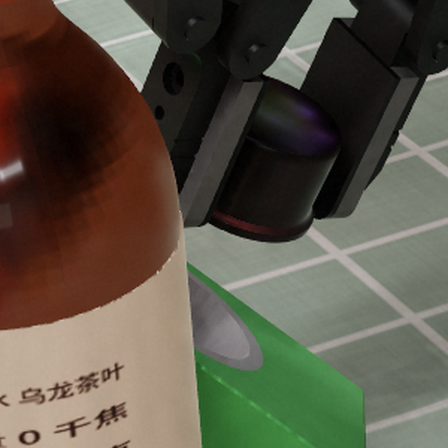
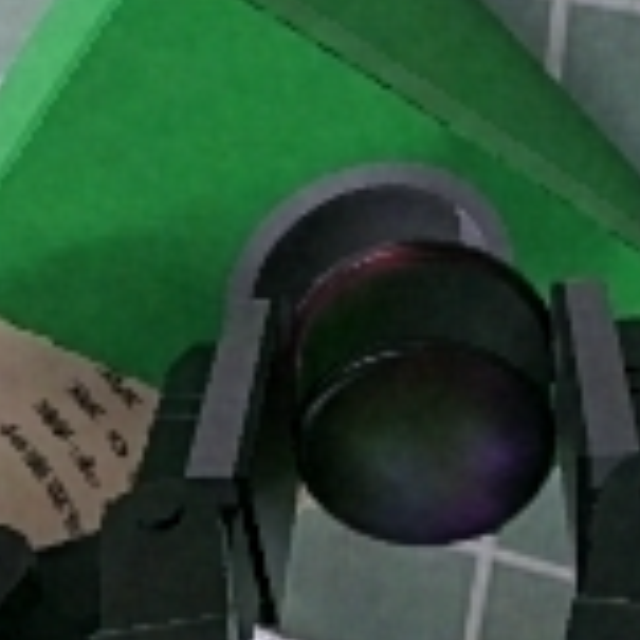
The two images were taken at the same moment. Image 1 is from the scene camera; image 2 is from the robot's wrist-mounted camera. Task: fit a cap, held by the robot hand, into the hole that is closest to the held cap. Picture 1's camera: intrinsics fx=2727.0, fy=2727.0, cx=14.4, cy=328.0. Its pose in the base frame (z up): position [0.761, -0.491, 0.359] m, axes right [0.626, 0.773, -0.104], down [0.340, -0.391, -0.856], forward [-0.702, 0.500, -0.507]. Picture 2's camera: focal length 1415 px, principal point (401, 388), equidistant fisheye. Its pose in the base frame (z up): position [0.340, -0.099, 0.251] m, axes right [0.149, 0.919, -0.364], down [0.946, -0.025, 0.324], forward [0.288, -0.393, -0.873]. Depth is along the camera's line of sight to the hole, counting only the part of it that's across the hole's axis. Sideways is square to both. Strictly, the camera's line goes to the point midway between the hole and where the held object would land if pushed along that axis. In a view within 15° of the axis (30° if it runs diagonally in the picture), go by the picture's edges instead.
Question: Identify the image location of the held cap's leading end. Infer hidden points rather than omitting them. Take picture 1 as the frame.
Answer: (235, 193)
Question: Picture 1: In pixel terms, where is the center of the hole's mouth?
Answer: (181, 301)
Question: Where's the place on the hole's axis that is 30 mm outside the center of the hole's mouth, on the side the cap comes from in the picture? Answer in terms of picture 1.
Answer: (270, 191)
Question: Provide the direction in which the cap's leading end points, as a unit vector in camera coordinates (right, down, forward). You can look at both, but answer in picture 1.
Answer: [-0.34, 0.77, 0.54]
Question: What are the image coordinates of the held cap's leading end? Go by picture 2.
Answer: (423, 351)
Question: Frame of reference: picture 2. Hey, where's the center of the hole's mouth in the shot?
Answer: (373, 297)
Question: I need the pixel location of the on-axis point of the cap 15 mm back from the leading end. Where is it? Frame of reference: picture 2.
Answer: (423, 424)
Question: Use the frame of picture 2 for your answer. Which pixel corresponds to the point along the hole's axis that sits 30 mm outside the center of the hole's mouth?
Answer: (443, 417)
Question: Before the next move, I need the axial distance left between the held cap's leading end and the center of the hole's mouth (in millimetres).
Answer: 24.1
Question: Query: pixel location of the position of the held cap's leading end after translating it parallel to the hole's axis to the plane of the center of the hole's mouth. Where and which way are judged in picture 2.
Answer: (367, 260)
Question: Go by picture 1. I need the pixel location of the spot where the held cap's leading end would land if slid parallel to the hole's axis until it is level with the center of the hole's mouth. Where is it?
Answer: (164, 281)
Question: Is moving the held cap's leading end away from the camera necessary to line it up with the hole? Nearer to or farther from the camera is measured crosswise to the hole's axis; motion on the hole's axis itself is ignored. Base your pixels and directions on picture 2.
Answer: yes
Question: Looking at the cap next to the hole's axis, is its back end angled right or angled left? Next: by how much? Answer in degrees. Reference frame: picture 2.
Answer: 17 degrees left
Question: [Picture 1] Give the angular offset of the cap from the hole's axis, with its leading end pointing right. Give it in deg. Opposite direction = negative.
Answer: 11
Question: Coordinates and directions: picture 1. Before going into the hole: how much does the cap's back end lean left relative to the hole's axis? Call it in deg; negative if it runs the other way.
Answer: 11
